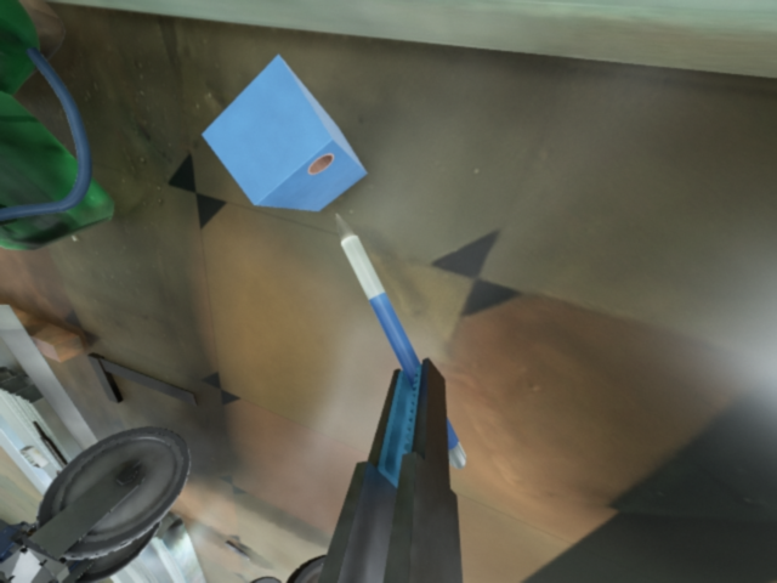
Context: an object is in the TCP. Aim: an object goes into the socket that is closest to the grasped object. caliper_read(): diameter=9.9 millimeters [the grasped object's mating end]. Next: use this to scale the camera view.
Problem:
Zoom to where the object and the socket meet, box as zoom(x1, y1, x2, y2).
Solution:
zoom(230, 130, 380, 280)
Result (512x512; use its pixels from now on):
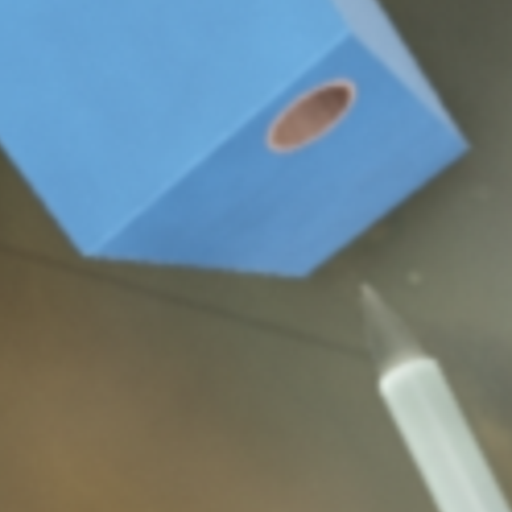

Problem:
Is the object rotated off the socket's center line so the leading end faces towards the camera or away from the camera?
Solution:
Away

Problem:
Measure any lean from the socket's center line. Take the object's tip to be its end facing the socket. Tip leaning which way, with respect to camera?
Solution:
Away from the camera.

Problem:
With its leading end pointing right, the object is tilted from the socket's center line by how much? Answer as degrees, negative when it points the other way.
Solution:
7.0

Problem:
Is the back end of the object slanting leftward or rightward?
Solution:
It slants leftward.
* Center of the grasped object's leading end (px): (363,285)
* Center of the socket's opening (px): (311,117)
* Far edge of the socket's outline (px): (320,132)
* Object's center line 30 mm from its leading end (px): (442,444)
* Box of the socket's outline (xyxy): [272, 85, 350, 147]
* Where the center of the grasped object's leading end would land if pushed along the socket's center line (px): (262,137)
